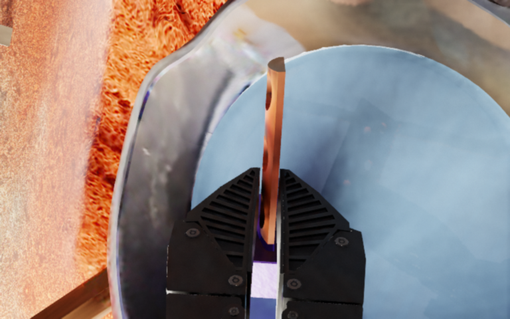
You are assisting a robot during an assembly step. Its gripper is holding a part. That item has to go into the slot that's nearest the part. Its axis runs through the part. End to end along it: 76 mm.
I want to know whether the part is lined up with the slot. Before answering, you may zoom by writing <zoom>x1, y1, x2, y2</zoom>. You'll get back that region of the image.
<zoom>150, 39, 430, 319</zoom>
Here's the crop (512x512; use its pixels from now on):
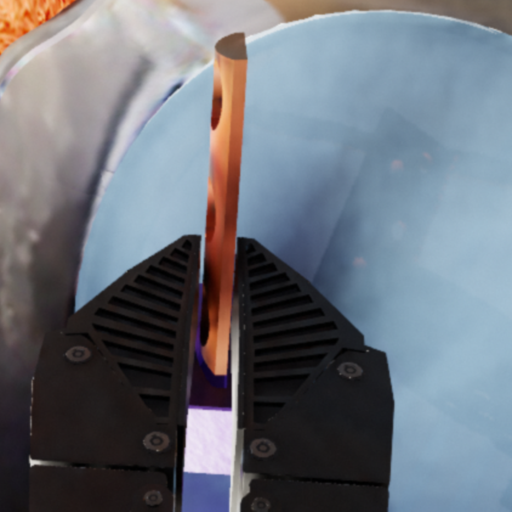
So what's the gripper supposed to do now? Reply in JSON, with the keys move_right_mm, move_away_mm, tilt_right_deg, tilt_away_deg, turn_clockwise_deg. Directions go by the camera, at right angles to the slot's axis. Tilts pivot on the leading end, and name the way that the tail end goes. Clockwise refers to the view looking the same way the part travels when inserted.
{"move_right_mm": -0.4, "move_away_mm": 2.5, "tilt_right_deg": 1, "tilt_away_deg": -10, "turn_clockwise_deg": 0}
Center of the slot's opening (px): [211, 339]
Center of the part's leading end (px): [213, 338]
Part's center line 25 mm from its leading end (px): [217, 250]
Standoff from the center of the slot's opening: 2 mm
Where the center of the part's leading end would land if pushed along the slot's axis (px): [212, 345]
